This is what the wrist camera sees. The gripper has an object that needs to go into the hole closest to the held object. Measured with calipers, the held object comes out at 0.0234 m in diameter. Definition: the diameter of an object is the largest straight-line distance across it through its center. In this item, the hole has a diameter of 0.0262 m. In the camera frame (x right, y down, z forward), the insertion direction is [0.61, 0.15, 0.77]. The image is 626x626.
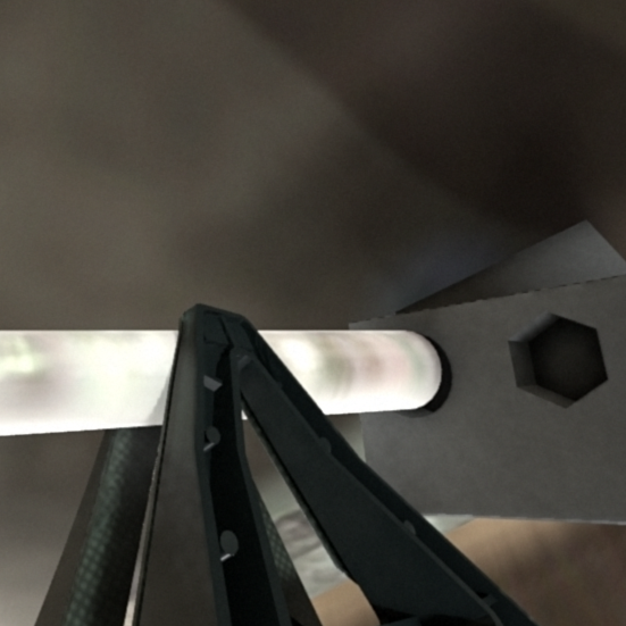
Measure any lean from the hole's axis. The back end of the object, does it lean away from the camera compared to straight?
Yes
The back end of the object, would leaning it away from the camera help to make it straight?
No
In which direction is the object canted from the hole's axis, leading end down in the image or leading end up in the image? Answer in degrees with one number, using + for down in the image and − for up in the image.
0
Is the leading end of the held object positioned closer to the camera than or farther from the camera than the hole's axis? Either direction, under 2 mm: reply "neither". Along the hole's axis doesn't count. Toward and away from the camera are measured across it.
neither
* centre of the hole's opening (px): (410, 374)
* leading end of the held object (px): (406, 369)
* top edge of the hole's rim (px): (407, 331)
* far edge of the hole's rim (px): (373, 375)
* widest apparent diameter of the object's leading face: 78 px
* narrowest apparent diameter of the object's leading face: 68 px
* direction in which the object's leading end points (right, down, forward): [0.66, 0.14, 0.74]
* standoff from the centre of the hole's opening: 2 mm
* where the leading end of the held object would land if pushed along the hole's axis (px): (409, 369)
